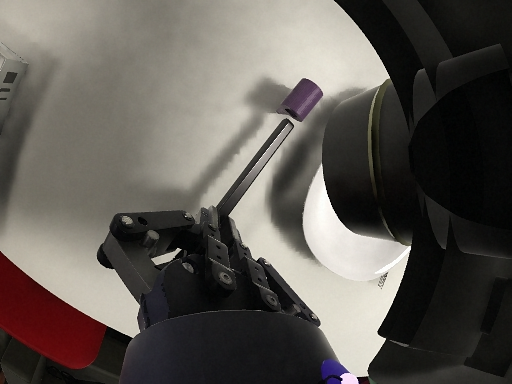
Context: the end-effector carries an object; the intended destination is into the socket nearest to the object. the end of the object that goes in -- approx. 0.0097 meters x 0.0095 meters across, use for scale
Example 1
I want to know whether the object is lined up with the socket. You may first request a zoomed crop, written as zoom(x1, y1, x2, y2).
zoom(230, 70, 330, 170)
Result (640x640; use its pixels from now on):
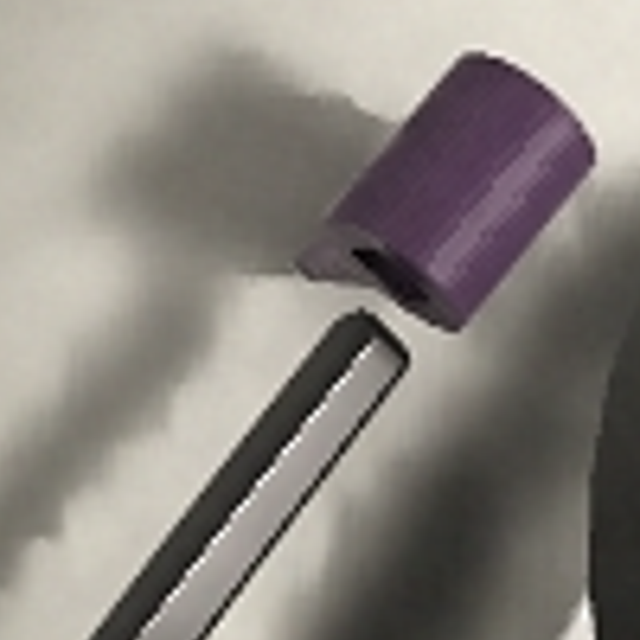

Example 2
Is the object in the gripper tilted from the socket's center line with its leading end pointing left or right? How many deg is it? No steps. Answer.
1° left

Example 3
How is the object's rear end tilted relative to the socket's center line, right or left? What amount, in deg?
1° right

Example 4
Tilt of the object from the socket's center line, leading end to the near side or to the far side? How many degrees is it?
3° to the far side

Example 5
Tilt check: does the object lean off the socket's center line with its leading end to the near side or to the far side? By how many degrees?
3° to the far side

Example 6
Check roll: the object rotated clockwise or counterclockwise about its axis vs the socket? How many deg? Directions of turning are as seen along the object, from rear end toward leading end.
Hard to tell from this view: probably between 32° clockwise and 8° counterclockwise. A closer look or another angle would help.

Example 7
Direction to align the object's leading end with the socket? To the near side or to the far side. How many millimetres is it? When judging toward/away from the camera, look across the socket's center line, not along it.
Can't tell exactly from this view: probably between 17.0 mm to the near side and 3.0 mm to the near side. A closer look or another angle would help.

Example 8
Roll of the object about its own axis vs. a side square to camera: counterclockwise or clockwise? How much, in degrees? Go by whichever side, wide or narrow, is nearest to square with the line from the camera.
Unclear from this view: probably between 38° clockwise and 3° counterclockwise. A closer look or another angle would help.

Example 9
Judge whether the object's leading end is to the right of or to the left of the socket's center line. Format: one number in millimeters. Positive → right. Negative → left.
3.6

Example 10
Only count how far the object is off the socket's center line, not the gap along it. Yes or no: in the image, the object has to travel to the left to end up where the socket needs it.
Yes

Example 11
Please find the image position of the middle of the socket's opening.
(390, 275)

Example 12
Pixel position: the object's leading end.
(384, 327)

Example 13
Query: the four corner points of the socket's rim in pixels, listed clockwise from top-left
(345, 248), (376, 247), (437, 304), (404, 302)

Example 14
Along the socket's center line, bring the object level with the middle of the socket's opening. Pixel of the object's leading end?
(403, 304)
